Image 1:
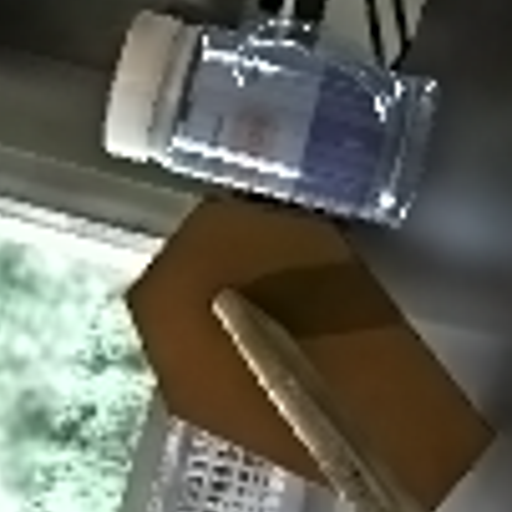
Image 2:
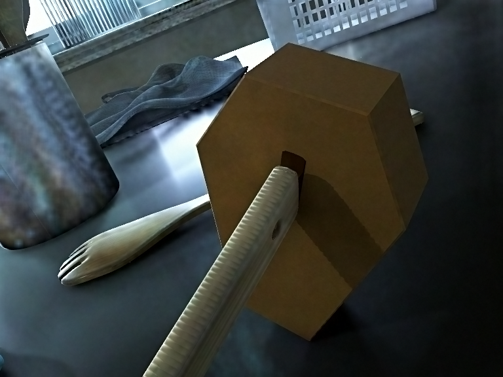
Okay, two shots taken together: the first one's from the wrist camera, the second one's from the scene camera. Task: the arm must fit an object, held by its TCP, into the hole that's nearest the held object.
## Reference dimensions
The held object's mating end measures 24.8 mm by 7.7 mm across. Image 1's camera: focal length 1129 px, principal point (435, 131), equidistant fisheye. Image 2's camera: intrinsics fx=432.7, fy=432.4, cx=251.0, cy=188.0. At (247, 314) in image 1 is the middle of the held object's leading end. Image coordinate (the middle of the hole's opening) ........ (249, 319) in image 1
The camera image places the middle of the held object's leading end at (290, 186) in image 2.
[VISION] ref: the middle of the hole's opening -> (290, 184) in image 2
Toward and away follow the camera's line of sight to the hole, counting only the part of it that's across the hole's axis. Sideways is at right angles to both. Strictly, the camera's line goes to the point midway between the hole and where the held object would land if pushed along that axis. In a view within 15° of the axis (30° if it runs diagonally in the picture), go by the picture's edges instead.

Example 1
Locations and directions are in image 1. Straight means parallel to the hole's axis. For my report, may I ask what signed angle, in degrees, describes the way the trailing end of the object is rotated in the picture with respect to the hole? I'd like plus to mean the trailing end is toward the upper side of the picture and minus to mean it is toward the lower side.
-9°
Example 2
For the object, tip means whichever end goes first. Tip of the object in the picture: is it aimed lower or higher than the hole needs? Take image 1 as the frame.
higher
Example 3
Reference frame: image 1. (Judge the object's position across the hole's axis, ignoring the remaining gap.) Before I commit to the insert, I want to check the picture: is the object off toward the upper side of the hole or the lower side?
It's off toward the upper side in the picture.
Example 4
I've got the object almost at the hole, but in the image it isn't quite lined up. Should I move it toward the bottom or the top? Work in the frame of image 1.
bottom
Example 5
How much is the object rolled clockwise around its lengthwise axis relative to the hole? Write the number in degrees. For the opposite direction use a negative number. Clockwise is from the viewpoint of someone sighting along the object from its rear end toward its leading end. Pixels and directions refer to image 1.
-1
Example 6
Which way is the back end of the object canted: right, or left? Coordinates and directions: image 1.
It's canted right.
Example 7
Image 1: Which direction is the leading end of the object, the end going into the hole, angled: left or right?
left
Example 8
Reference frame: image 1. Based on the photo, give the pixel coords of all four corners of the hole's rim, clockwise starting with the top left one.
(225, 281), (290, 335), (273, 356), (207, 303)
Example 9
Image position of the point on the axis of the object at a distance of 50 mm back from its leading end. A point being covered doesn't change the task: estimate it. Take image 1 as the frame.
(280, 371)
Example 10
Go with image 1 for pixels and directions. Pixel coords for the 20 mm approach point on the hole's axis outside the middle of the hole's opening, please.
(247, 329)
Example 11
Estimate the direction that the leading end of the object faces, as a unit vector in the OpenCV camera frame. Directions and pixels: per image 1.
[-0.33, -0.14, 0.94]
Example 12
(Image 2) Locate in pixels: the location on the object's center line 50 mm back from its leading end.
(205, 317)
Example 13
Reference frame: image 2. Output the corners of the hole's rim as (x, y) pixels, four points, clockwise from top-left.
(282, 149), (306, 158), (297, 216), (275, 207)
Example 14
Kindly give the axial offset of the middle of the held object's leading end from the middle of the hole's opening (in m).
0.0026 m
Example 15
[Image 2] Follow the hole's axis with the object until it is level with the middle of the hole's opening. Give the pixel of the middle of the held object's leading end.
(293, 182)
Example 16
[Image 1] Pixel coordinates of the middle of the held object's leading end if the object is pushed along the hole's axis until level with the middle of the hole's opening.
(247, 313)
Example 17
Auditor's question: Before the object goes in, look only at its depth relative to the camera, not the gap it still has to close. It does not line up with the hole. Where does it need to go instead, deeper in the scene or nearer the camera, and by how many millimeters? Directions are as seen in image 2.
Deeper in the scene, 1.8 mm
